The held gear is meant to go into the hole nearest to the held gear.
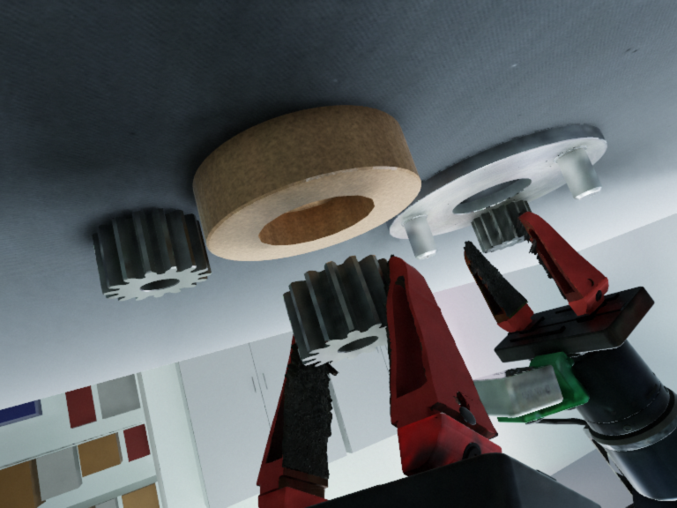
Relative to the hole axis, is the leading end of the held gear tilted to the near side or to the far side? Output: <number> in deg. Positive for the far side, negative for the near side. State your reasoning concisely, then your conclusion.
If it were straight, the held gear would be seen about 81° from end-on
It's seen about 69° from end-on
Its back end leans 81 - 69 = 12° to the near side, so its leading end points to the far side
Answer: 12

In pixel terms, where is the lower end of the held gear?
(336, 282)

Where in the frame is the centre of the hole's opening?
(317, 222)

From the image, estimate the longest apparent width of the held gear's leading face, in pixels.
110 px

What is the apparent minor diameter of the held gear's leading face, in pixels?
40 px

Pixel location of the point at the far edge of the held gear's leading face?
(342, 299)

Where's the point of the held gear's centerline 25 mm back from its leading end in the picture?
(357, 344)

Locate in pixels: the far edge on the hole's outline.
(322, 238)

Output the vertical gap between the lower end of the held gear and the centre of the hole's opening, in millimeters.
25.0 mm

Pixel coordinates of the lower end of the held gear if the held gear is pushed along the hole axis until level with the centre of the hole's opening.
(318, 222)

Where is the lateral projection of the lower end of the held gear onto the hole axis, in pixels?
(335, 282)

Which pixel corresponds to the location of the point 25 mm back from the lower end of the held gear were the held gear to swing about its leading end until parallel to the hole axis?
(356, 346)
